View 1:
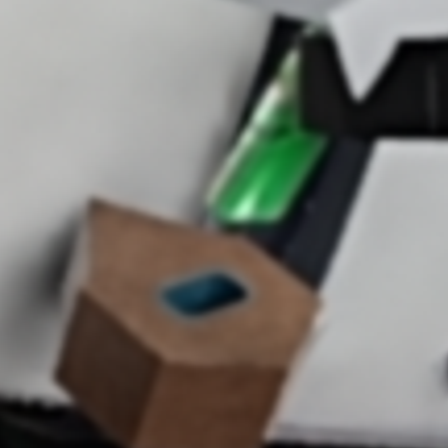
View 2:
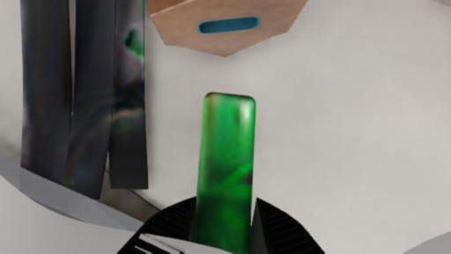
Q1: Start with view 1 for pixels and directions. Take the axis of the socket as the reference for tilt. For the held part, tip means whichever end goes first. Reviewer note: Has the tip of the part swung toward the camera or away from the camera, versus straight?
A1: The tip has swung 6° toward the camera.

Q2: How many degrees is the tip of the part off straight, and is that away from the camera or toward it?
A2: 6°, toward the camera

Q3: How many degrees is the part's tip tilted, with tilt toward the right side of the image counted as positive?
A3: -11°

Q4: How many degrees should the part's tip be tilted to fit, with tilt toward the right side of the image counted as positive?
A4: 11°

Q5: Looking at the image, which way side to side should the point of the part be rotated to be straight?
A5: Right

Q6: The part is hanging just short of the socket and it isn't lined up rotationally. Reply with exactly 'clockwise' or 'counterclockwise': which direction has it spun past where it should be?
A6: clockwise

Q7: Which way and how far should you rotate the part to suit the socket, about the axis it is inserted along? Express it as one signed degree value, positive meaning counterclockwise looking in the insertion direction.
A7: +7°

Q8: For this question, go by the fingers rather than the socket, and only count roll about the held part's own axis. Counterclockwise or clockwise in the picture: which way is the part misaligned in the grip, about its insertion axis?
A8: clockwise

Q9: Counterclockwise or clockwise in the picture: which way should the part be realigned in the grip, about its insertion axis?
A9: counterclockwise

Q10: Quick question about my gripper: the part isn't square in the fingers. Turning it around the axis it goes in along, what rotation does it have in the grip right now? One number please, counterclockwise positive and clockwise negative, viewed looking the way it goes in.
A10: -7°

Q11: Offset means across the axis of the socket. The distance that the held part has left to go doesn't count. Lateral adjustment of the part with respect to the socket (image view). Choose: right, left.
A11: Left

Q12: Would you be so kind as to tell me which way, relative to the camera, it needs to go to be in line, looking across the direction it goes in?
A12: Toward the camera
